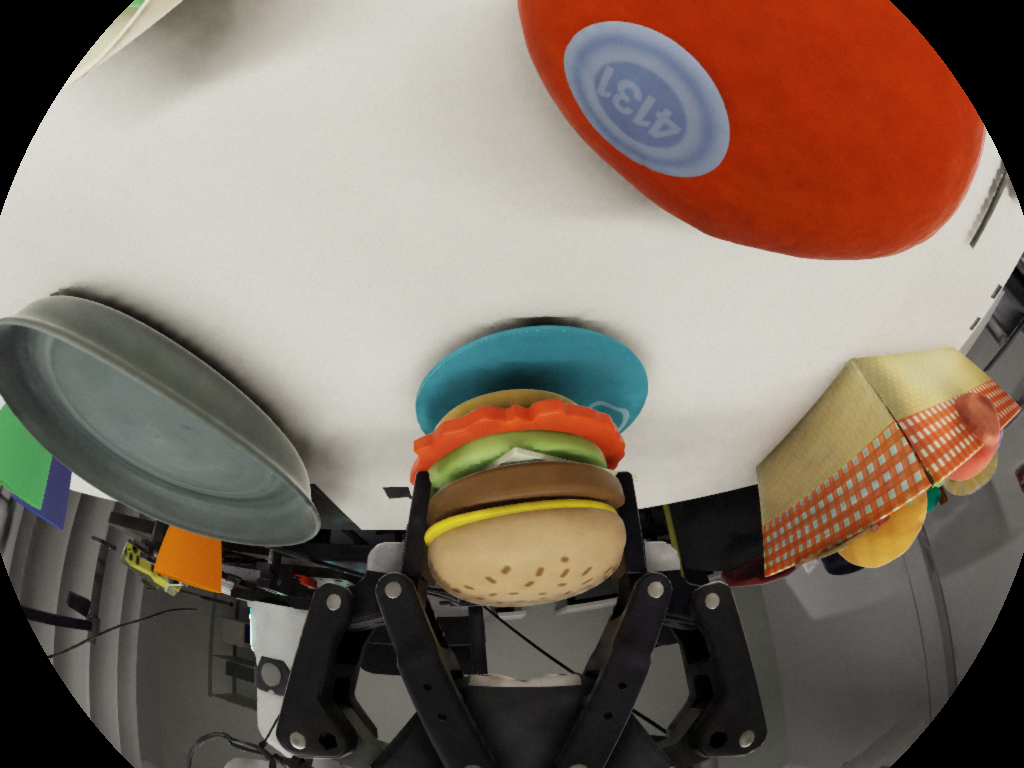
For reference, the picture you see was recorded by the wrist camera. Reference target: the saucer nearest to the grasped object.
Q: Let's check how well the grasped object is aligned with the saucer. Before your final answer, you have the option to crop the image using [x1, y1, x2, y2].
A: [210, 248, 730, 768]
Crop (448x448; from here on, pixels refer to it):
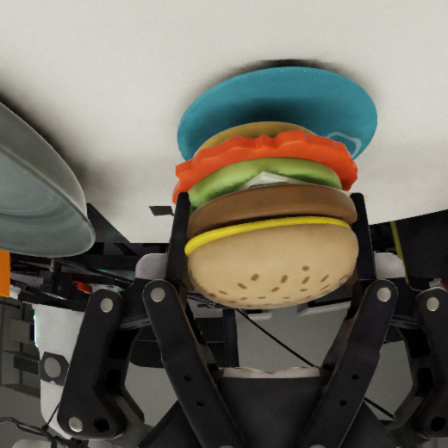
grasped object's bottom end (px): [259, 160]
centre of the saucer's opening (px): [281, 143]
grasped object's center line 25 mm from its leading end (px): [265, 209]
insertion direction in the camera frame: [-0.09, -0.78, 0.62]
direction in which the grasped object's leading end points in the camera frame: [-0.11, -0.75, 0.65]
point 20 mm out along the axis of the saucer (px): [286, 179]
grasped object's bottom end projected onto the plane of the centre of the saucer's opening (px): [257, 141]
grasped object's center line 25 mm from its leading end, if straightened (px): [264, 210]

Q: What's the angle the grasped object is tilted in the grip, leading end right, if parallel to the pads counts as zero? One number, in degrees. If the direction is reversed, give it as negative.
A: -6.9

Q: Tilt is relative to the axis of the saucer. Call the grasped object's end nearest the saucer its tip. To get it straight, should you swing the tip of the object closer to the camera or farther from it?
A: closer

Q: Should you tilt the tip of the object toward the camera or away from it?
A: toward

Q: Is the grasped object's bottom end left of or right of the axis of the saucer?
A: left

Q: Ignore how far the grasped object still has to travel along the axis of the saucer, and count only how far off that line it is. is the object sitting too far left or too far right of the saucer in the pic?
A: too far left

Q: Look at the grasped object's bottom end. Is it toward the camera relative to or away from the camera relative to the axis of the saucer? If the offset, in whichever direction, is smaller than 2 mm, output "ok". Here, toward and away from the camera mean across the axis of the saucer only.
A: toward

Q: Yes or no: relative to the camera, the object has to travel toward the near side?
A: No
